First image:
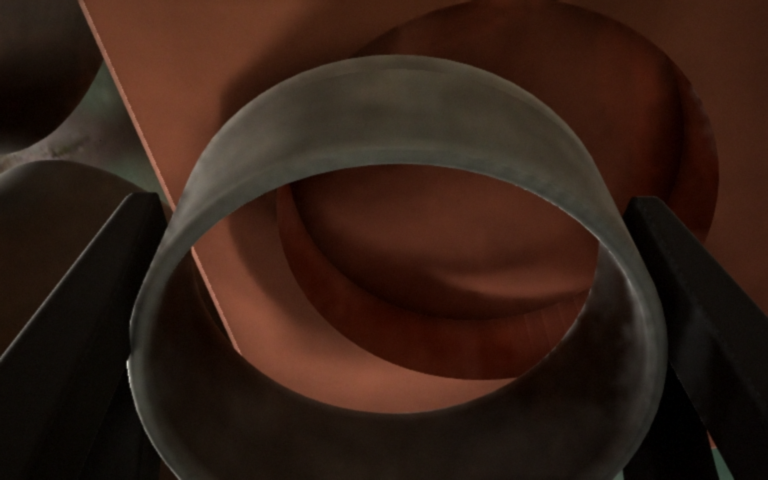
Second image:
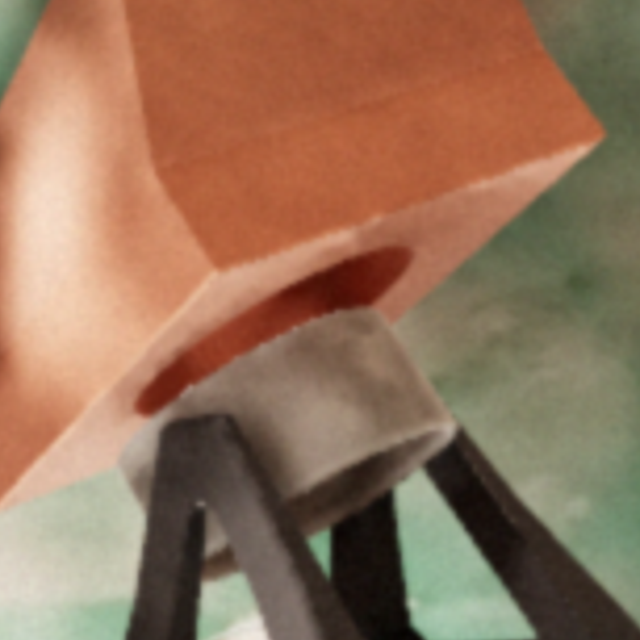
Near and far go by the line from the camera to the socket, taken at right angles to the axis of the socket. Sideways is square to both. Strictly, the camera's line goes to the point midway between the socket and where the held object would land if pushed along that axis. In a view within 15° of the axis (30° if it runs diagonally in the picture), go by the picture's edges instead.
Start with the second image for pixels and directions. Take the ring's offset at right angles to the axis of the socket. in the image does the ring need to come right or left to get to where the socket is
right
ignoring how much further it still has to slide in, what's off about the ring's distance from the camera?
it's too close
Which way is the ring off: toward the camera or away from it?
Toward the camera, 10.6 mm.
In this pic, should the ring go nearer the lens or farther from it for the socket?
Farther
